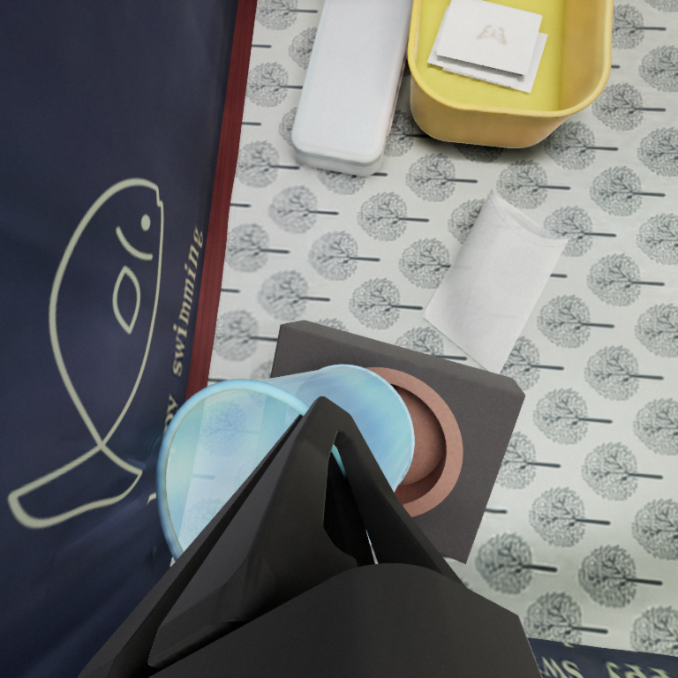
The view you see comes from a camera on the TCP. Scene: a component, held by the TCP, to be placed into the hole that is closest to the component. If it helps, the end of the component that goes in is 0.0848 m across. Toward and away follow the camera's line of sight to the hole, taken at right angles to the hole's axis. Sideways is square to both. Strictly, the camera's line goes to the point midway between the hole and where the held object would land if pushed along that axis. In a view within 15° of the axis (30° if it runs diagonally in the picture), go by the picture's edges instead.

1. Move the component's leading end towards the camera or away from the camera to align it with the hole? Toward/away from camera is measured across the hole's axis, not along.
Away

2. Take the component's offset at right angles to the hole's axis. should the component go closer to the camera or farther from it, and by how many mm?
farther from the camera, 7 mm

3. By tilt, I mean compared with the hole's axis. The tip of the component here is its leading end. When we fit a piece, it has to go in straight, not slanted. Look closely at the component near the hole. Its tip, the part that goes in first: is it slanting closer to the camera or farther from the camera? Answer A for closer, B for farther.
B

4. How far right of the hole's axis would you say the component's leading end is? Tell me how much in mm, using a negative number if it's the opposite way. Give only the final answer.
-22

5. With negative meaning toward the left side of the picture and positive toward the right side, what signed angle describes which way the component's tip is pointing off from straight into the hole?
+7.7°
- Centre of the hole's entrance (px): (379, 444)
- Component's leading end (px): (345, 432)
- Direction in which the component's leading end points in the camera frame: [0.39, -0.02, 0.92]
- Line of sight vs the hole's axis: 26.7°
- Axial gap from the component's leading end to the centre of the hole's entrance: 24 mm
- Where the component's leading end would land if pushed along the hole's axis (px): (355, 418)
